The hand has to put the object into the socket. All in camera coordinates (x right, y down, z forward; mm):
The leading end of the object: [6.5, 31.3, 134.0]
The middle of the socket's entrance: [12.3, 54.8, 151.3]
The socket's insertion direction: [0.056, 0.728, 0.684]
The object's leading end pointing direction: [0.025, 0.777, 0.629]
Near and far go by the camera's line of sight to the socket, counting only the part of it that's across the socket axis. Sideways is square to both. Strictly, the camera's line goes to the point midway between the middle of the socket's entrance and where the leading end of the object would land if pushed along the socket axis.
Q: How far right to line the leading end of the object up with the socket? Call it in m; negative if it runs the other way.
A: 0.0043
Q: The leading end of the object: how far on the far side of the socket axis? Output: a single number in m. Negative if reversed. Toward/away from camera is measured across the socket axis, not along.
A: 0.0034
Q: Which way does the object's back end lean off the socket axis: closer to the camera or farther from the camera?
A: farther
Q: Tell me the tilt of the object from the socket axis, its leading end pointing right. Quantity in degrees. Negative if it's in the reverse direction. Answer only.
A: -2
